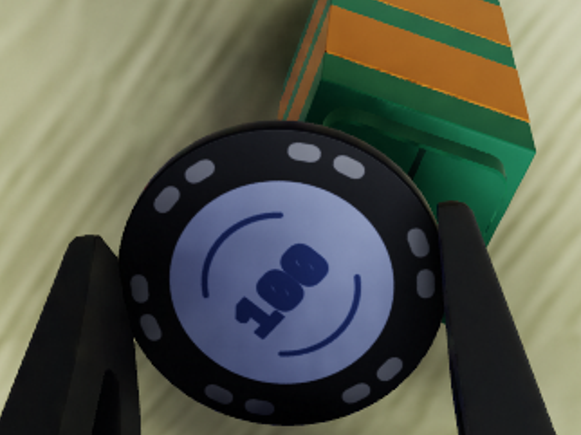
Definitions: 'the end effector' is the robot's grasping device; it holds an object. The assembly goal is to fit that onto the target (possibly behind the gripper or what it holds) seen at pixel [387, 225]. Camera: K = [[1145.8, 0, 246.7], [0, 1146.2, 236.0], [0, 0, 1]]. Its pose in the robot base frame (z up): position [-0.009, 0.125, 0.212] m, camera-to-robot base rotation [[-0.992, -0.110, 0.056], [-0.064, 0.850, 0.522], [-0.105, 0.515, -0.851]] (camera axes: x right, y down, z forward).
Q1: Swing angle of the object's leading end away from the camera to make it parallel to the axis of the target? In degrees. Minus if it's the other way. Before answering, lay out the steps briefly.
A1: Leading end at [281, 274]
10 mm back along its center line: [276, 311]
If it were straight, that would be at [275, 321]
The difference has a component of 9.6 px closer to the camera
At about 7.11 px/mm, that's 9.6 / 7.11 = 1.4 mm
Its tail end leans asin(1.4 / 10) = 8° that way, so its leading end points farther from the camera
=> -8

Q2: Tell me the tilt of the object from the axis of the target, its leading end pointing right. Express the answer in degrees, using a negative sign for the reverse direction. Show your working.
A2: Leading end at [281, 274]
10 mm back along its center line: [276, 311]
If it were straight, that would be at [275, 321]
The difference has a component of 0.6 px right
At about 8.67 px/mm, that's 0.6 / 8.67 = 0.1 mm
Its tail end leans asin(0.1 / 10) = 1° that way, so its leading end points left
=> -1

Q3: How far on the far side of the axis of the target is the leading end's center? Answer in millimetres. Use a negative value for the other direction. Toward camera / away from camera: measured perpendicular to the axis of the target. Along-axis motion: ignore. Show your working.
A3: Leading end at [281, 274], target at [387, 225]
Gap along the axis ≈ 21.7 mm
Pushed straight on, it lands at [294, 189]
Its miss has a component of 29.6 px closer to the camera
Scale that way ≈ 6.23 px/mm
Offset = 29.6 / 6.23 = 4.8 mm
=> -4.8

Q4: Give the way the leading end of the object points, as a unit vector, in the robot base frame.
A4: [0.00, 0.14, -0.99]

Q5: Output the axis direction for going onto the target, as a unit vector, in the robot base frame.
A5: [0.00, 0.00, -1.00]

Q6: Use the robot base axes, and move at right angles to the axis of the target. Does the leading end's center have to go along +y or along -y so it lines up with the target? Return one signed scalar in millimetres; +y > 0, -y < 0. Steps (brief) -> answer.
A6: Move right ≈ 13.3 mm, along [-1.00, -0.05, 0.00]
Move farther from the camera ≈ 4.7 mm, along [-0.05, 1.00, 0.00]
y: 13.3 × -0.05 + 4.7 × 1.0 = 4.0 mm
=> 4.0

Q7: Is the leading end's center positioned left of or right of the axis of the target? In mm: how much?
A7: left, 13.3 mm

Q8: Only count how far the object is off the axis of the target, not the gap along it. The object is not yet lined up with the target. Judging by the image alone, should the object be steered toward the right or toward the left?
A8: Toward the right
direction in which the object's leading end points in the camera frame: [0.09, -0.40, 0.91]
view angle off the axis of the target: 30 degrees
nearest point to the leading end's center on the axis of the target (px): [387, 314]
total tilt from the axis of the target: 8 degrees
